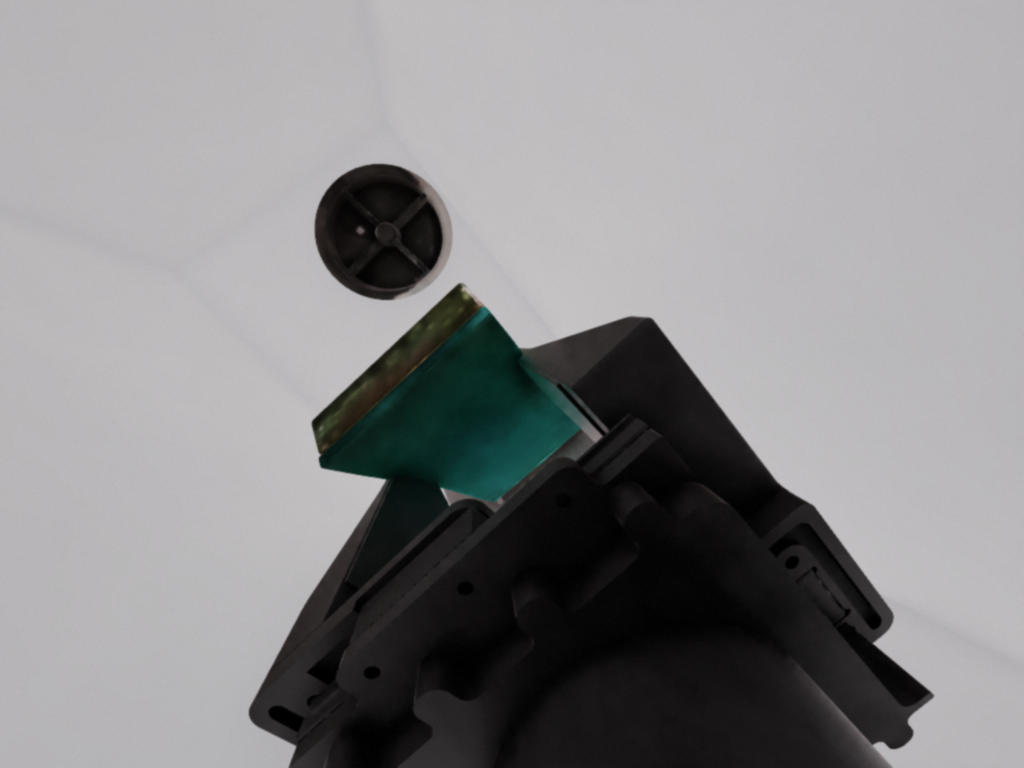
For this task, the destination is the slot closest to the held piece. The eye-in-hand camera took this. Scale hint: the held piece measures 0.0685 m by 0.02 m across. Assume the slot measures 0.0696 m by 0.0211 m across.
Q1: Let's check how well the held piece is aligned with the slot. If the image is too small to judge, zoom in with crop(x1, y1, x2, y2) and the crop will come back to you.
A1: crop(340, 310, 640, 610)
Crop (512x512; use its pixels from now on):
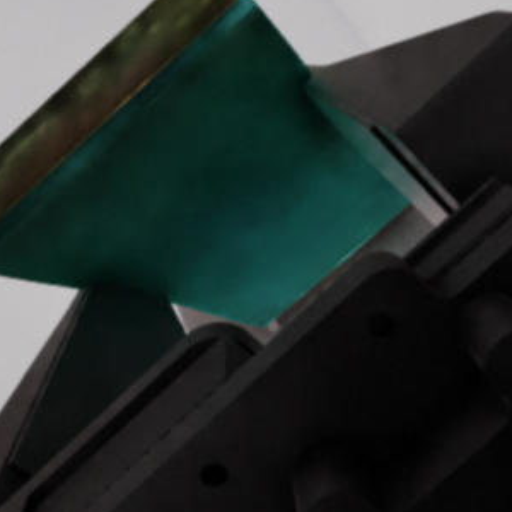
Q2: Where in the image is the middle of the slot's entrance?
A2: (328, 240)
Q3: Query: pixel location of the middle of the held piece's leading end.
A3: (325, 240)
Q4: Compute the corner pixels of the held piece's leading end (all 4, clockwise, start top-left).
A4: (237, 281), (385, 153), (422, 194), (264, 329)
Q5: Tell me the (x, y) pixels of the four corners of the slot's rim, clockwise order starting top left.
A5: (235, 283), (383, 150), (426, 196), (272, 332)
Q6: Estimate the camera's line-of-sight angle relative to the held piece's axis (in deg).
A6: 26 degrees
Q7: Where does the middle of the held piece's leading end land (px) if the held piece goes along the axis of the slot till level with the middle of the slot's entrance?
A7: (327, 240)
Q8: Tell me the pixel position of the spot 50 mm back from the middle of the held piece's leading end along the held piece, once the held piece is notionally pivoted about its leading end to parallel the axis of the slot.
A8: (285, 234)
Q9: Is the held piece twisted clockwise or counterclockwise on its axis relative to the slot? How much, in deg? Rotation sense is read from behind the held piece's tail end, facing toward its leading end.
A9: Clockwise, 1 degree
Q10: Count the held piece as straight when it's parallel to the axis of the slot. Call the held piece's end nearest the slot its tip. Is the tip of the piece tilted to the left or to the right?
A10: The tip is tilted to the right.
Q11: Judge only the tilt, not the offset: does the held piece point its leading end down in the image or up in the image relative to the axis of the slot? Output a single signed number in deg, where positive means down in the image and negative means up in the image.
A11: +11
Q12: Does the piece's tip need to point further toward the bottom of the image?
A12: No
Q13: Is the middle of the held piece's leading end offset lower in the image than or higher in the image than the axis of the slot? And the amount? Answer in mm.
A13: Higher, 0.1 mm
